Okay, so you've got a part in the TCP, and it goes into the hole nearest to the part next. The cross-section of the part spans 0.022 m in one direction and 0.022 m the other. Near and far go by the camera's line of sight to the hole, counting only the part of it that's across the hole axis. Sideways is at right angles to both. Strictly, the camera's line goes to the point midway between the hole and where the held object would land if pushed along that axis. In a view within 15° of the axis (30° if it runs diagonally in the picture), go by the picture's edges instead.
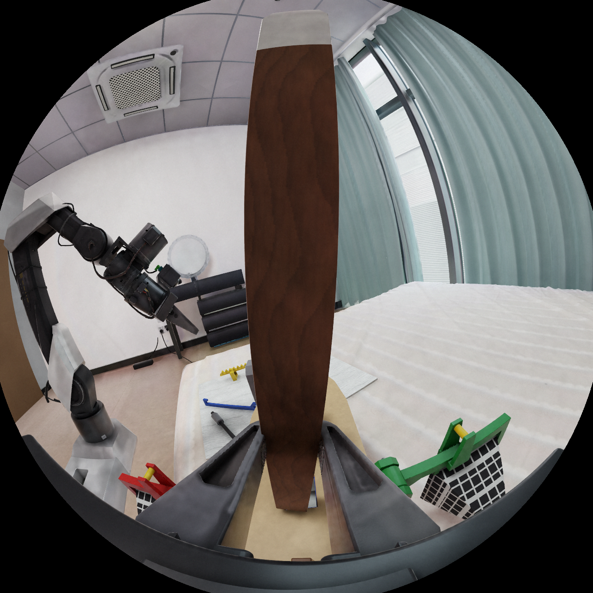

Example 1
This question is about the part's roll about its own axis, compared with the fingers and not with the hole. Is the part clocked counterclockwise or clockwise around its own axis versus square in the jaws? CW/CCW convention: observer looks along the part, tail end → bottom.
Clockwise
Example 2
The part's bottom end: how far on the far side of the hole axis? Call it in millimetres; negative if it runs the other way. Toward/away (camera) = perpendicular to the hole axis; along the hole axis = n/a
-5
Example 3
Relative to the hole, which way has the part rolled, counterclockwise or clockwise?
Clockwise
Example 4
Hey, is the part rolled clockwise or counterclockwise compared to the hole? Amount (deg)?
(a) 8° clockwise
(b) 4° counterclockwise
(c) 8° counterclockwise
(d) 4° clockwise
a
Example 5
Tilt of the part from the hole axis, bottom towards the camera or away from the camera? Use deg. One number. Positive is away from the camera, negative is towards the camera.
12
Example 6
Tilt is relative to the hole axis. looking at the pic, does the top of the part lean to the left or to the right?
right
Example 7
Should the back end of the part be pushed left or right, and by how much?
Left, 9°
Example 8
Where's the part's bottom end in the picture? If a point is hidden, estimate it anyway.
[293, 498]
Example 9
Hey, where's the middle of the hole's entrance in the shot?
[300, 492]
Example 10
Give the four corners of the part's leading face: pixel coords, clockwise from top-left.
[281, 485], [309, 488], [306, 512], [276, 508]
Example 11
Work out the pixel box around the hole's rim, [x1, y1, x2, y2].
[284, 475, 317, 509]
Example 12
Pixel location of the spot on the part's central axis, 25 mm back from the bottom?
[293, 487]
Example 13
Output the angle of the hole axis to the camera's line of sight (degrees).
30
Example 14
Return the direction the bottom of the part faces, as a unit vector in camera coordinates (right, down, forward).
[-0.01, 0.96, 0.29]
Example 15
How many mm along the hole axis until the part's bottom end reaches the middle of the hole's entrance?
4 mm
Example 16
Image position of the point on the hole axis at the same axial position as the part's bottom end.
[299, 490]
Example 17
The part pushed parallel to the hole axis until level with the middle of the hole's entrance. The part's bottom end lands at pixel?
[294, 500]
